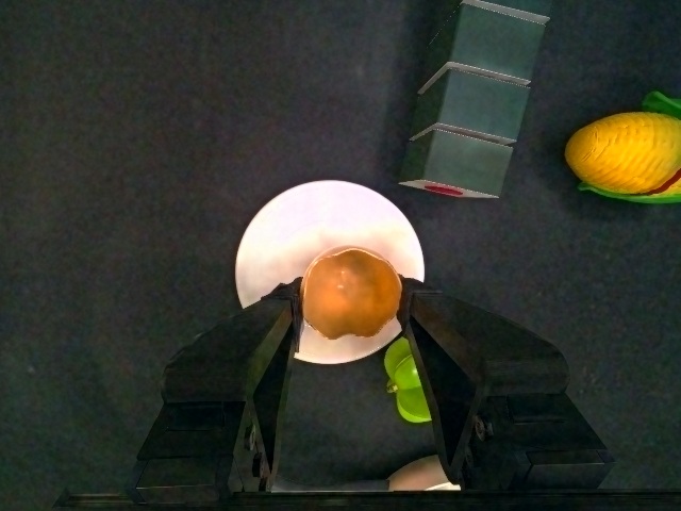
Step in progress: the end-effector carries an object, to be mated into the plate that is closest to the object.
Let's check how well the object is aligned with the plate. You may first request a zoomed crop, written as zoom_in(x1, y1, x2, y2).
zoom_in(170, 70, 490, 390)
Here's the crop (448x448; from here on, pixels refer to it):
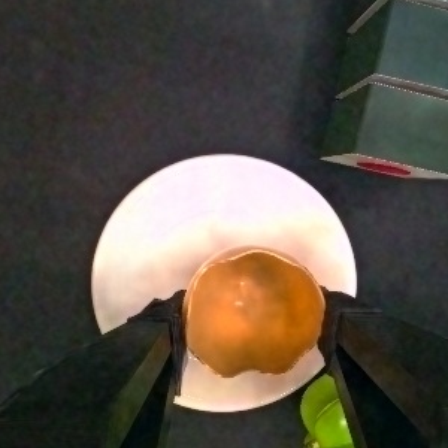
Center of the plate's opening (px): [225, 290]
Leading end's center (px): [239, 280]
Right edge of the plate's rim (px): [342, 288]
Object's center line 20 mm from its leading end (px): [249, 306]
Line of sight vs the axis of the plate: 15 degrees
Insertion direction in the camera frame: [-0.08, -0.19, 0.98]
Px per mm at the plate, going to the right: 2.7
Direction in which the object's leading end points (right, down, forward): [-0.16, -0.37, 0.92]
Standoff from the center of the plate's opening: 6 mm
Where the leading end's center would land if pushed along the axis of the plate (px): [238, 276]

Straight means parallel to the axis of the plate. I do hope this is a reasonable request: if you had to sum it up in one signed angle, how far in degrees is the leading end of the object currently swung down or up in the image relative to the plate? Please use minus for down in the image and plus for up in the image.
+11°

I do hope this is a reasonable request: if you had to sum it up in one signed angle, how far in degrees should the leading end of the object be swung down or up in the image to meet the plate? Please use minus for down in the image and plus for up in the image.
-11°

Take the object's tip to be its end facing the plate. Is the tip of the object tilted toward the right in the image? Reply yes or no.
no

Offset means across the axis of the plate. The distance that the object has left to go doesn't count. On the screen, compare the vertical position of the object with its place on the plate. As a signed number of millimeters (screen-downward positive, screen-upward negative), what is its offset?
-5 mm

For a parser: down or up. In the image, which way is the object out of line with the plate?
up

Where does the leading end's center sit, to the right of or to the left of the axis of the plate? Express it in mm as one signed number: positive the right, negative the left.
5

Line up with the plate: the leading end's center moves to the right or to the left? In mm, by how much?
5 mm left
